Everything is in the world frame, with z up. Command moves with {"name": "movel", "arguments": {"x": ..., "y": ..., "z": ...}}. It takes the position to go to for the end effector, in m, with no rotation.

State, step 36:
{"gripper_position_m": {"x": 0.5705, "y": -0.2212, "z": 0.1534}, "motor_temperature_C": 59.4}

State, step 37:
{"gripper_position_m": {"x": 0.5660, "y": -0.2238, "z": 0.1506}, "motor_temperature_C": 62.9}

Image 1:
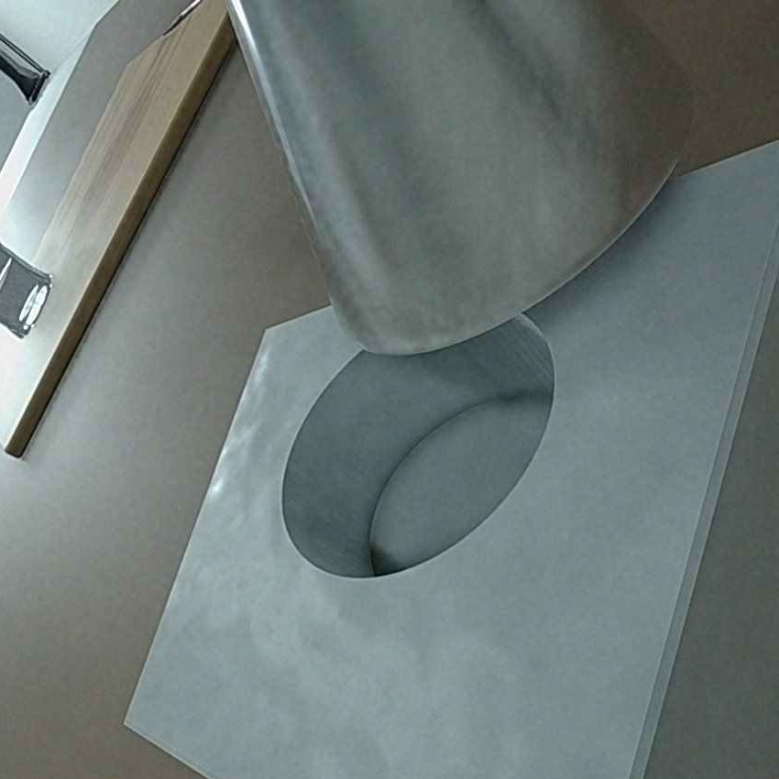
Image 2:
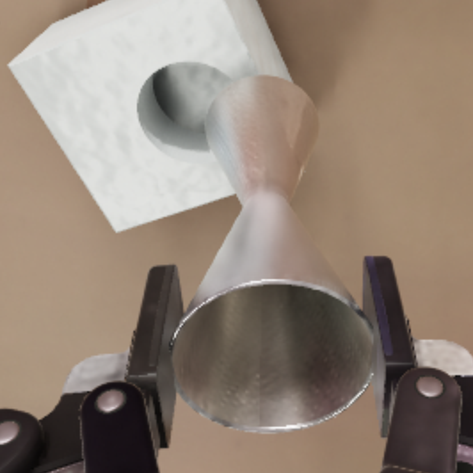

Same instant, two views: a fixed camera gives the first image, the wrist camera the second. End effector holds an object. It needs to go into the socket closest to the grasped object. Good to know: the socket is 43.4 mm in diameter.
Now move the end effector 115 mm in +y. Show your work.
Now at {"x": 0.5660, "y": -0.2238, "z": 0.1506}
Move by {"x": 0.0000, "y": 0.1150, "z": 0.0000}
x: 0.5660 + 0.0000 = 0.5660
y: -0.2238 + 0.1150 = -0.1088
z: 0.1506 + 0.0000 = 0.1506
Answer: {"name": "movel", "arguments": {"x": 0.5660, "y": -0.1088, "z": 0.1506}}
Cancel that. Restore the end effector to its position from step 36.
{"name": "movel", "arguments": {"x": 0.5705, "y": -0.2212, "z": 0.1534}}
